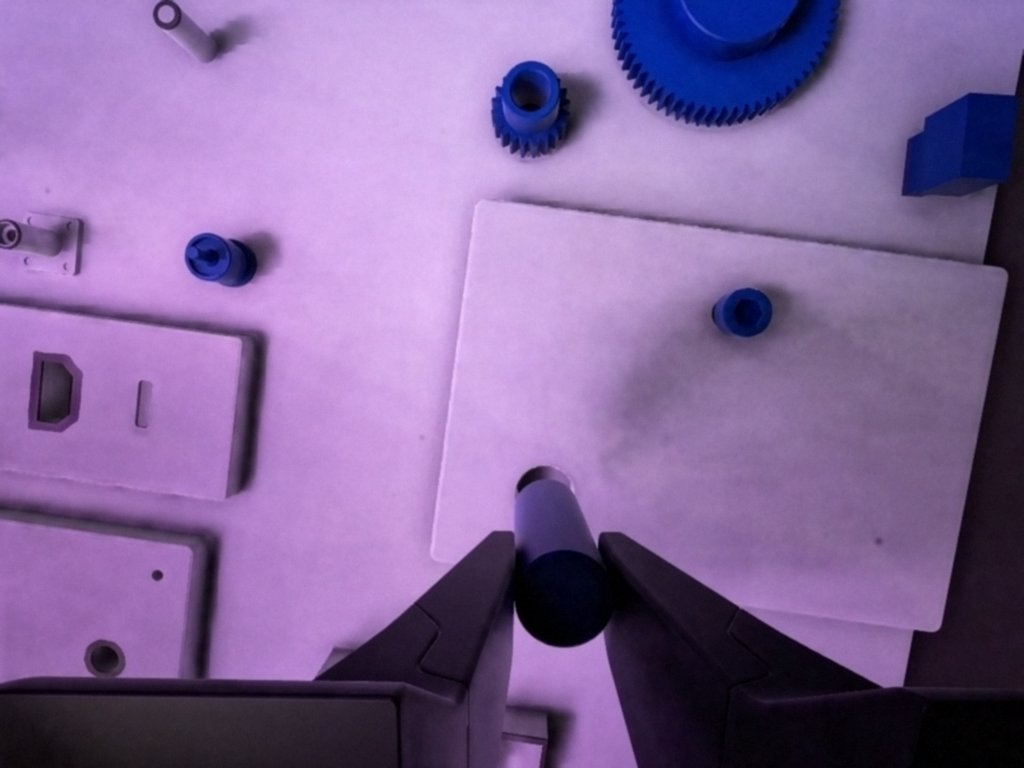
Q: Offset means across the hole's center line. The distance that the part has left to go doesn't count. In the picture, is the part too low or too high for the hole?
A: It's too high in the picture.
